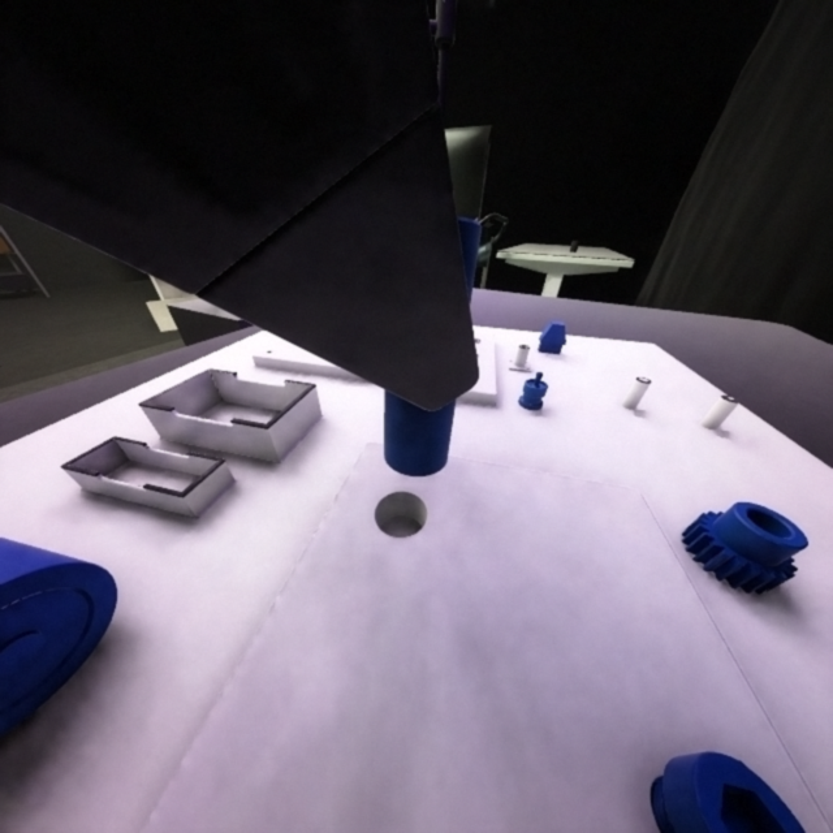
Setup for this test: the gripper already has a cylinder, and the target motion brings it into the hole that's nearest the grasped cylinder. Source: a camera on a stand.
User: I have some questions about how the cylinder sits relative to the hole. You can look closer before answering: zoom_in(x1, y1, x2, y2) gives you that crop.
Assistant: zoom_in(290, 360, 530, 600)
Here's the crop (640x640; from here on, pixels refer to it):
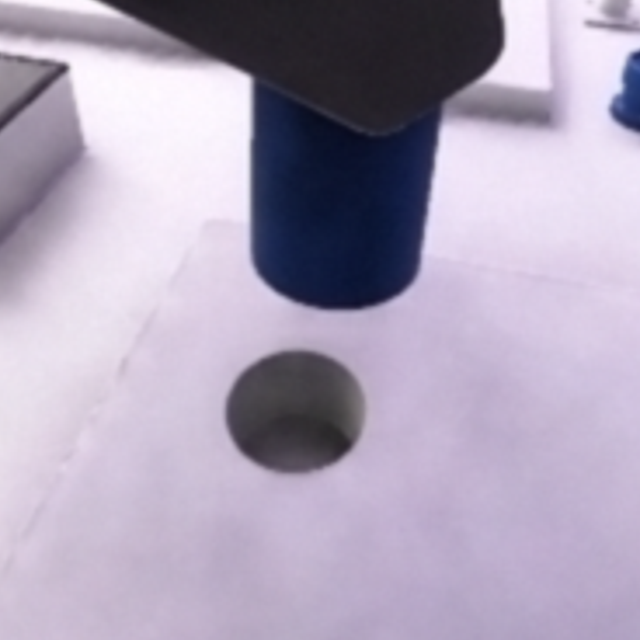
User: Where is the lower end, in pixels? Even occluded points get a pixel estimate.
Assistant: [335, 256]
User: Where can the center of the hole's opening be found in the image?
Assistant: [296, 406]
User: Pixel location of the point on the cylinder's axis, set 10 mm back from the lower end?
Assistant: [342, 167]
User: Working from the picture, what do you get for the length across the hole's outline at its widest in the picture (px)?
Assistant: 140
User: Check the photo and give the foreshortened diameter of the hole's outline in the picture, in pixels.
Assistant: 121
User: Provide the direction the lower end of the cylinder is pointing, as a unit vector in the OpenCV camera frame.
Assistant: [-0.06, 0.87, 0.49]
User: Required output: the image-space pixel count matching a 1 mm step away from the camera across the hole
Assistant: 7.2
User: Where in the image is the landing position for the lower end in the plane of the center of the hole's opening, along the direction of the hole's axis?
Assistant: [328, 427]
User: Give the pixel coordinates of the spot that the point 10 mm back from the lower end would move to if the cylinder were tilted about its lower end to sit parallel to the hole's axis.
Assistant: [339, 173]
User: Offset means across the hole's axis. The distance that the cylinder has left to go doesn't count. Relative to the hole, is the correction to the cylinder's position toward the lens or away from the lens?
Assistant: Away from the lens
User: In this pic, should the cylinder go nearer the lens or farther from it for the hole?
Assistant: Farther
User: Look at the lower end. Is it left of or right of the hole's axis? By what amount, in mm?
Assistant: 3.8 mm right
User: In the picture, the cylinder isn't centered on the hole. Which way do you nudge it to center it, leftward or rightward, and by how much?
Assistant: Leftward, 3.8 mm
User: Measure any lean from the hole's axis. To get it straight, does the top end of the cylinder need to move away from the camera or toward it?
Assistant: Toward
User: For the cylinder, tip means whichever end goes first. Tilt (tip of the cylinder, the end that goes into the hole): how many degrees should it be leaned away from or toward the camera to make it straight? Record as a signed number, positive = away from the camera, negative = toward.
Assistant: 6°
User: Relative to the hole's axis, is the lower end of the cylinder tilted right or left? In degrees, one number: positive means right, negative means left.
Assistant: -2
